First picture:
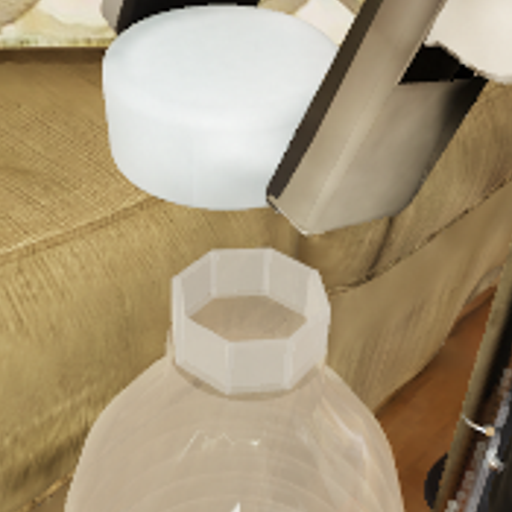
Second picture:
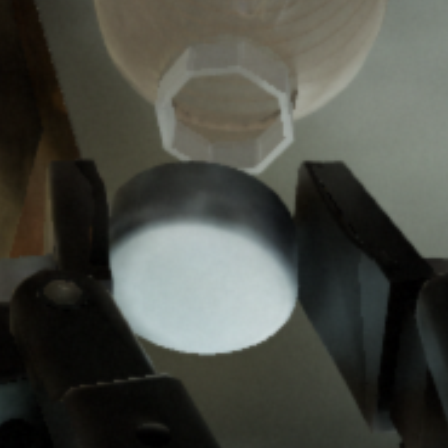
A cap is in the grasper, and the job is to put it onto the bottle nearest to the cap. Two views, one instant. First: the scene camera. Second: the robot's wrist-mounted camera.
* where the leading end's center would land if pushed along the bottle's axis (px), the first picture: [220, 293]
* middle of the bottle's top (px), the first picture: [250, 293]
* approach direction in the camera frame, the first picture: [-0.09, 0.80, 0.59]
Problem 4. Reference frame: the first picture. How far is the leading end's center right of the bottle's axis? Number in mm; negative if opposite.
-5
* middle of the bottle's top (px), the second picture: [223, 123]
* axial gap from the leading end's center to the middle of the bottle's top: 26 mm
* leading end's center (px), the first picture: [227, 142]
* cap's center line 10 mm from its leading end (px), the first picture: [226, 74]
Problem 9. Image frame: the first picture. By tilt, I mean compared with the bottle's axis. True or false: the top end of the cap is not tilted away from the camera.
True
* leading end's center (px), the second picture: [198, 231]
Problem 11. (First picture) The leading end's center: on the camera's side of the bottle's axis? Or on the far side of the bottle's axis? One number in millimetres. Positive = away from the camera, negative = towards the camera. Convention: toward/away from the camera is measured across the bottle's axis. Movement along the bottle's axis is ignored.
0
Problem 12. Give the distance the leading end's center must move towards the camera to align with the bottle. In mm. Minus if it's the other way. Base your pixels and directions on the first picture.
0
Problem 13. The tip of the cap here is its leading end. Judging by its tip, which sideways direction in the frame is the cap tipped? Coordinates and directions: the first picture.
Right
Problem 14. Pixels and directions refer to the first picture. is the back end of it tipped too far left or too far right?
left
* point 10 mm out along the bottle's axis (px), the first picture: [254, 240]
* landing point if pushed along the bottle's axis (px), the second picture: [206, 138]
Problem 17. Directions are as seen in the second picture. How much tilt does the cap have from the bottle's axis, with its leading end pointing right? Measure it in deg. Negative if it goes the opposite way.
-1
